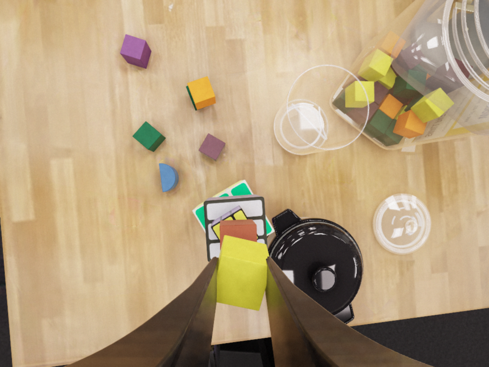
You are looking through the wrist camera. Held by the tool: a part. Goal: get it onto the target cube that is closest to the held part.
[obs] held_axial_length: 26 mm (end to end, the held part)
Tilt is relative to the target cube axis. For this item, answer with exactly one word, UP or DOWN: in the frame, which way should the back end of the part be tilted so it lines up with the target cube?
UP
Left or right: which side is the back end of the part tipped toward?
Left
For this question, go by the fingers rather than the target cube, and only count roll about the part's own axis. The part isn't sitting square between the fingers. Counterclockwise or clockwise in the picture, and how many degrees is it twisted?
Clockwise, 13°
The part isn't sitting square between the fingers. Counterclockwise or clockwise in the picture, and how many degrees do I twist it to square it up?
Counterclockwise, 13°
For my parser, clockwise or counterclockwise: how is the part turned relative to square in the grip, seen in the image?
clockwise
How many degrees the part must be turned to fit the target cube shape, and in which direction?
15° counterclockwise
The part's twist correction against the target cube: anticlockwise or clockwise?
The twist correction is anticlockwise.
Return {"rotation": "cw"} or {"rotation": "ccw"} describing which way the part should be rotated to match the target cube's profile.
{"rotation": "ccw"}
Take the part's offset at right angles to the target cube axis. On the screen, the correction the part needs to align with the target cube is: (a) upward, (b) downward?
(a) upward
